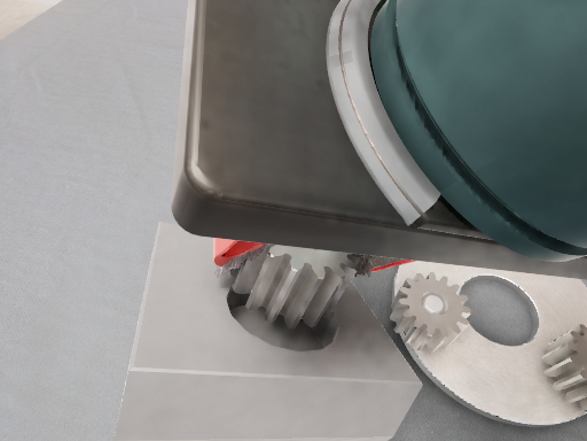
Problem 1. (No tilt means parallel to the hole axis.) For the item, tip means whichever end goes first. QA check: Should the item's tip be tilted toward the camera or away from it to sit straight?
The tip should be tilted 12° toward the camera.

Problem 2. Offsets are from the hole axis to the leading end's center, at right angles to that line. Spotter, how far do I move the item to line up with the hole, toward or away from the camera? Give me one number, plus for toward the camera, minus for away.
+1 mm

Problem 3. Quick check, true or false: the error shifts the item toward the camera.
False

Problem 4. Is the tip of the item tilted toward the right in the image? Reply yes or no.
no

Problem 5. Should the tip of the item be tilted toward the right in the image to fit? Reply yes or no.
yes

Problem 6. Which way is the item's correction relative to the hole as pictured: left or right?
Right

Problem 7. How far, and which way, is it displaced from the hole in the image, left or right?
4 mm left
